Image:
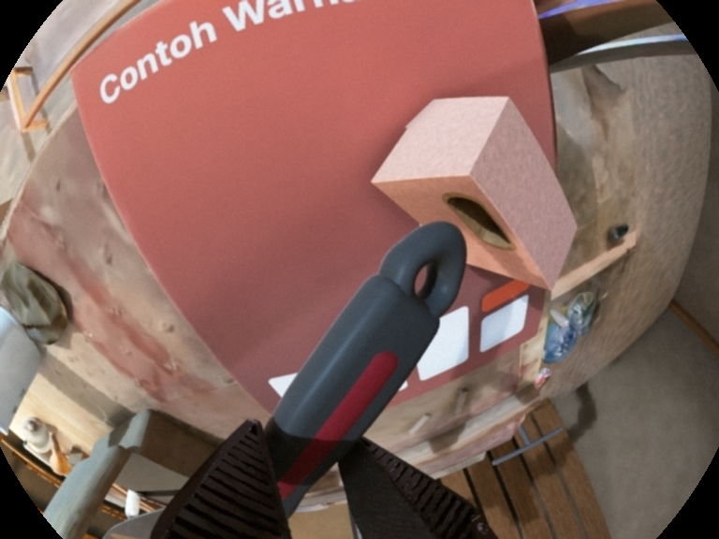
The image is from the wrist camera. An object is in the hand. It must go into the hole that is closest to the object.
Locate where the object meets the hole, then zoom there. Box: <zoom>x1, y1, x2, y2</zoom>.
<zoom>270, 110, 690, 530</zoom>
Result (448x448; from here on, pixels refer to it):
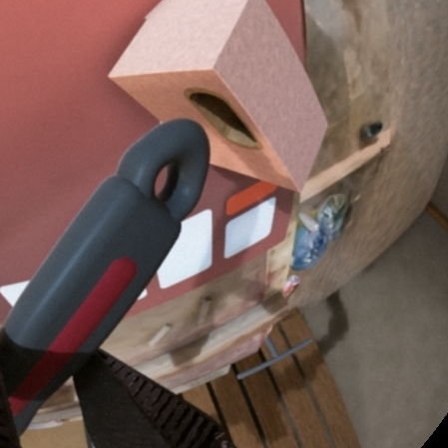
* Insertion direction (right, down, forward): [0.53, -0.85, 0.02]
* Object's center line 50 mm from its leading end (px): [103, 267]
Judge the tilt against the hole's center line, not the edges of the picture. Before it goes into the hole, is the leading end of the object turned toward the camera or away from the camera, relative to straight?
away
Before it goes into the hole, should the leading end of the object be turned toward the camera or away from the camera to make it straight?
toward
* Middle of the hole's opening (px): [225, 121]
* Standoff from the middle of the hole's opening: 6 mm
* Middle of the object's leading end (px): [196, 123]
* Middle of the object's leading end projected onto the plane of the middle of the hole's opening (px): [205, 108]
